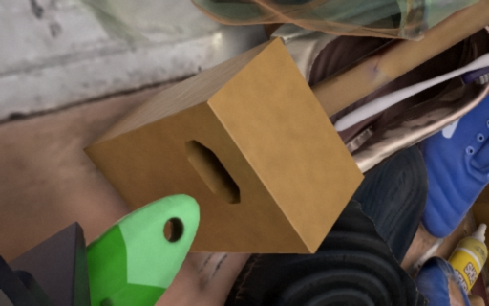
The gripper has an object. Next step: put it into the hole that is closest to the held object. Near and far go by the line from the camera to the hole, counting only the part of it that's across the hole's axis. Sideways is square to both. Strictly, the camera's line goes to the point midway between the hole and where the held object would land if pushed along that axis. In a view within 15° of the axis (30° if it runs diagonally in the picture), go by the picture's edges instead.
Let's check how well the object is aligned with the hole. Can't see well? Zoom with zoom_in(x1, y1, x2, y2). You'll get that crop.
zoom_in(60, 26, 340, 306)
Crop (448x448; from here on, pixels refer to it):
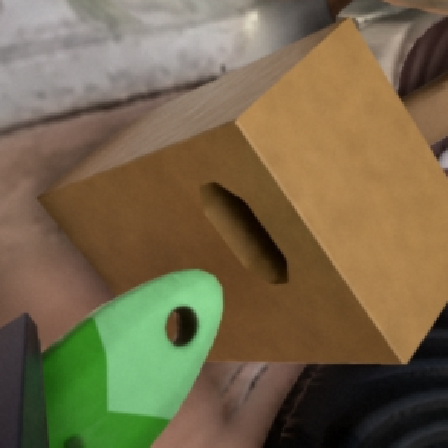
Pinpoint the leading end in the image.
(212, 281)
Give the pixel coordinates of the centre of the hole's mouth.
(244, 235)
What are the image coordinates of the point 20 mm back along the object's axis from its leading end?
(154, 342)
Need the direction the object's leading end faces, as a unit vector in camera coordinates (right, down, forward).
[0.52, -0.55, 0.65]
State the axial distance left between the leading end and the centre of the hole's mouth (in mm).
14.1
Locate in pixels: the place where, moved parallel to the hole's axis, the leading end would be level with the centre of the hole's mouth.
(250, 240)
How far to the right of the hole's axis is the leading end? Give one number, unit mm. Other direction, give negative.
+1.8
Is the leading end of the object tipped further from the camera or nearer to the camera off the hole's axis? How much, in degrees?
6 degrees further
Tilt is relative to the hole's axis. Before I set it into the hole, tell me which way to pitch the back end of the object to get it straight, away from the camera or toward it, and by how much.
Away from the camera by 6°
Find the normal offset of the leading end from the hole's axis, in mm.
1.9
